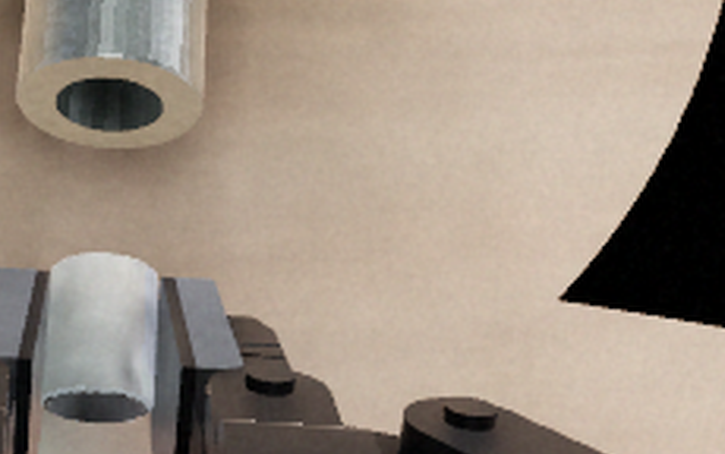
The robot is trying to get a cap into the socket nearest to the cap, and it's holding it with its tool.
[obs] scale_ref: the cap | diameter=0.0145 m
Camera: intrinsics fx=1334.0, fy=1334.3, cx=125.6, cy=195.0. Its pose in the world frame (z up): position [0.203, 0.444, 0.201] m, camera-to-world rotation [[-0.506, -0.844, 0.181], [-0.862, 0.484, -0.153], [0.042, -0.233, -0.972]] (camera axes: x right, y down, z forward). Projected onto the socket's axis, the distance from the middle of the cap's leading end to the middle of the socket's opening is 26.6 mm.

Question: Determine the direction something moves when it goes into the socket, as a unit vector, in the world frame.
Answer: [0.81, -0.55, -0.21]
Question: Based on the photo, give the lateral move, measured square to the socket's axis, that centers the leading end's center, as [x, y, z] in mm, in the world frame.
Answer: [0.1, 0.9, -1.9]
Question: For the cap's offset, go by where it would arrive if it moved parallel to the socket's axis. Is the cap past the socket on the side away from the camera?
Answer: No
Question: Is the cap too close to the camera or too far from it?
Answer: Too close
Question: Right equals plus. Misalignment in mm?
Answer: 0.9 mm
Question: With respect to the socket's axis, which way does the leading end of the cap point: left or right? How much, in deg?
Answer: 1° left
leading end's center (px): (103, 273)
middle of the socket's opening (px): (109, 105)
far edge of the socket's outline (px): (107, 131)
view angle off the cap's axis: 67°
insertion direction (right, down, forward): [0.06, -0.90, 0.43]
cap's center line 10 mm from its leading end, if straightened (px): (99, 344)
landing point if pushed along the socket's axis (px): (115, 99)
